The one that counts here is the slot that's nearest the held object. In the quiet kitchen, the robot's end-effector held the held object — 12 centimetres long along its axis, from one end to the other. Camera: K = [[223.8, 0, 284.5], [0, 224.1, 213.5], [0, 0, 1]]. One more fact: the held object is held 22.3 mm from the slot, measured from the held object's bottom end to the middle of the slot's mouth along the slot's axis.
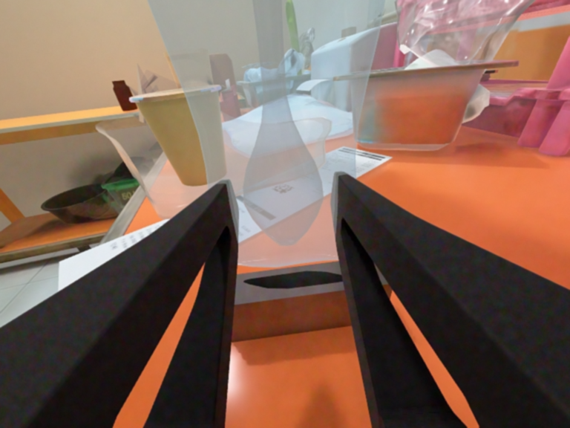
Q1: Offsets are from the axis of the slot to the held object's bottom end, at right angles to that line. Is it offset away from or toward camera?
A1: Toward
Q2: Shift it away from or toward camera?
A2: Away
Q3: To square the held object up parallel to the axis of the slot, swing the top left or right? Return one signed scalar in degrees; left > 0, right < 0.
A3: 1
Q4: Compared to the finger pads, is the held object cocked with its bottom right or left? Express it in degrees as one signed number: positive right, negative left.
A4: 0
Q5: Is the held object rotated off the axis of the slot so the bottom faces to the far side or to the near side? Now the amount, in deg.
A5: 3° to the near side
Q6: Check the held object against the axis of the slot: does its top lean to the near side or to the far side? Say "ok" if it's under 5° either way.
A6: ok
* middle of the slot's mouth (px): (297, 279)
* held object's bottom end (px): (288, 262)
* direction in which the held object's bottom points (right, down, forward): [0.07, 0.86, 0.50]
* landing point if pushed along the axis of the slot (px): (292, 300)
